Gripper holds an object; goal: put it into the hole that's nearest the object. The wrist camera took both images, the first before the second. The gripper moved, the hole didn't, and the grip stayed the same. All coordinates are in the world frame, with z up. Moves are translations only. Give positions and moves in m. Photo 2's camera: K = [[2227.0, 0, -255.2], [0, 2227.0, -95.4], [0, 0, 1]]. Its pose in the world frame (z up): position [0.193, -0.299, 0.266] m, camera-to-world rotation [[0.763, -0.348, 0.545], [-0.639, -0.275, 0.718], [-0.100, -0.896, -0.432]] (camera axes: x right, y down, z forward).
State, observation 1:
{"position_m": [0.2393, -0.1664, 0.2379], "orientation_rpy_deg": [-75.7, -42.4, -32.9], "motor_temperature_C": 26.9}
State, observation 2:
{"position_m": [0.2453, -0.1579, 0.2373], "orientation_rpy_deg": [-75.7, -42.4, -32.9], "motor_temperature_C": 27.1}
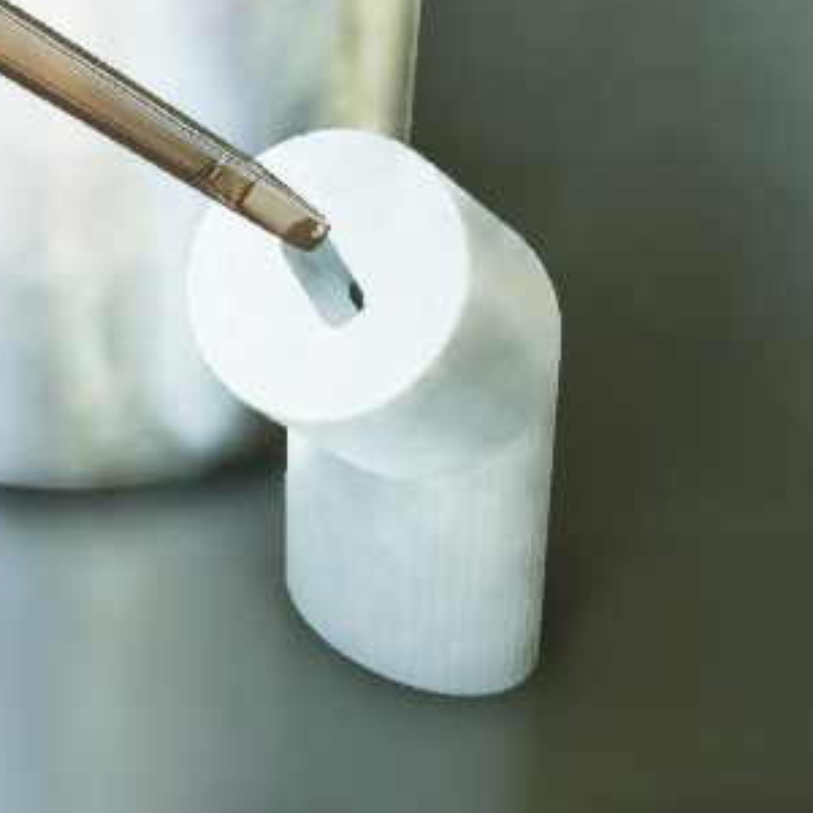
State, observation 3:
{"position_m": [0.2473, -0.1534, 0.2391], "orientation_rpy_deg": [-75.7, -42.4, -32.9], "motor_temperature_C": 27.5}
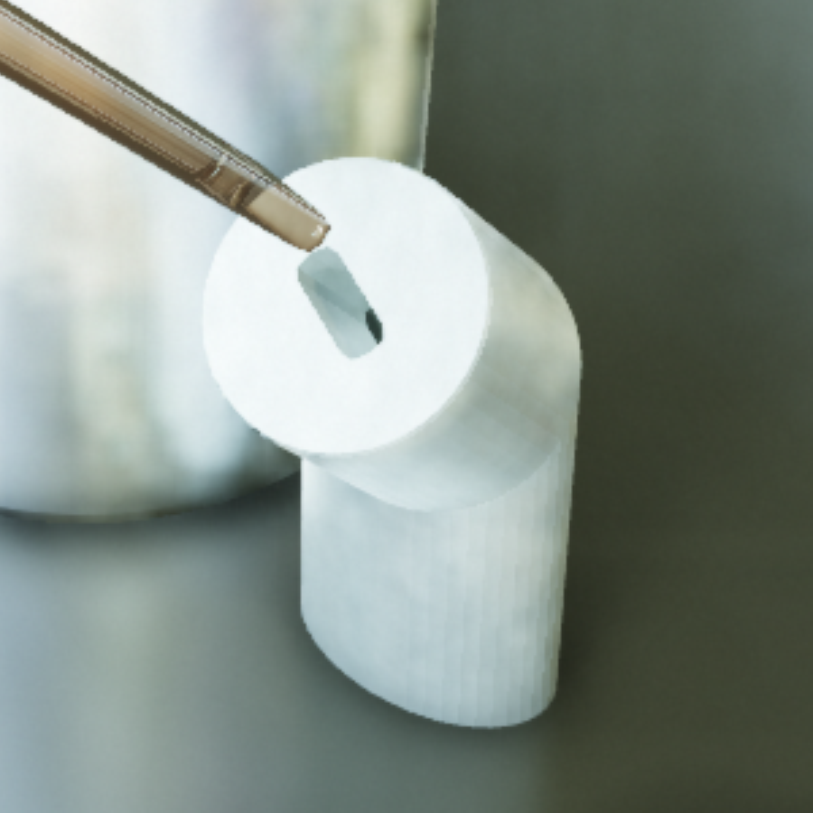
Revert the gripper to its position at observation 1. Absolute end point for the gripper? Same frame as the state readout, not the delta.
[0.2393, -0.1664, 0.2379]
